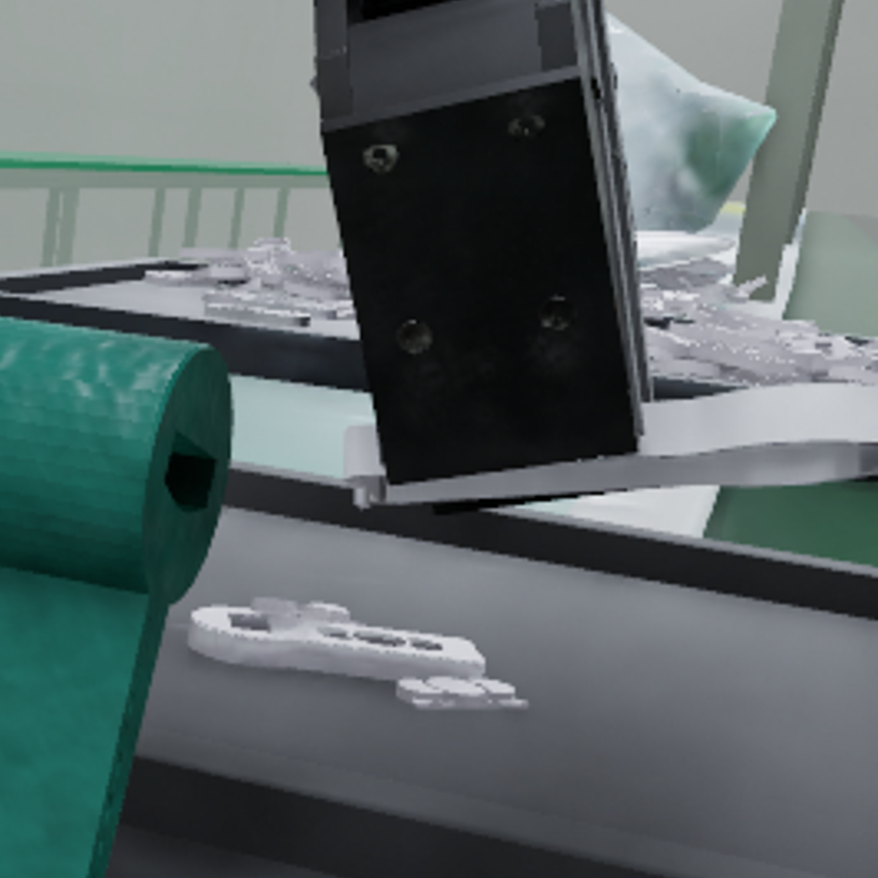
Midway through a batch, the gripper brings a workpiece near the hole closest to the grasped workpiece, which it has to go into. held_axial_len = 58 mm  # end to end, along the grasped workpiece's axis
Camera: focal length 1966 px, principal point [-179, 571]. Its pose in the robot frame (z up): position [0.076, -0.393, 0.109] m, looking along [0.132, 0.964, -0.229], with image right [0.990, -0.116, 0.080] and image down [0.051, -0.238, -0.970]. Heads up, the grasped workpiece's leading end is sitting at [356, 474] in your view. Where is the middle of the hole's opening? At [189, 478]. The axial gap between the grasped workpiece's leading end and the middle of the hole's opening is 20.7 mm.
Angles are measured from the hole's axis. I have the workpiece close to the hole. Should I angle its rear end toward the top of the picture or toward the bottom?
Bottom
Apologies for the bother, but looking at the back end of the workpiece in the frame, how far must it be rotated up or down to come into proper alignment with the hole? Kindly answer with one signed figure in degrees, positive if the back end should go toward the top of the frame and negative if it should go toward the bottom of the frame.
-13°
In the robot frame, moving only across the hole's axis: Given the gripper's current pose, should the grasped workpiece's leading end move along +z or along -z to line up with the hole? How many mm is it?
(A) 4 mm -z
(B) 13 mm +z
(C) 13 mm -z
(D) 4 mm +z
A
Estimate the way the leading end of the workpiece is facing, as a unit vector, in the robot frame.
[-0.82, 0.52, -0.22]
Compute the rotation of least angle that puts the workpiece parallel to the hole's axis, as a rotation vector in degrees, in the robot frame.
[7, 10, -3]
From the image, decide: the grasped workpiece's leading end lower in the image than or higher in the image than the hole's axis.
higher
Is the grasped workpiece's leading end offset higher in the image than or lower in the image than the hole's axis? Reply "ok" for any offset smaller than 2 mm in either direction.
higher
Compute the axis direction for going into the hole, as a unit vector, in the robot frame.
[-0.81, 0.59, 0.00]
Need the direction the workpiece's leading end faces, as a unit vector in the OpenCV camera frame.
[-0.89, 0.05, 0.45]
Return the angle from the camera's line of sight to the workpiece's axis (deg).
79°
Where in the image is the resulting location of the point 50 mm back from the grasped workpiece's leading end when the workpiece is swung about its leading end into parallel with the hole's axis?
[820, 547]
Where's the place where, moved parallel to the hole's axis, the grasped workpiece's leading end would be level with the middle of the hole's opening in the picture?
[190, 447]
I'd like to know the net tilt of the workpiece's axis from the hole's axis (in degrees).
13°
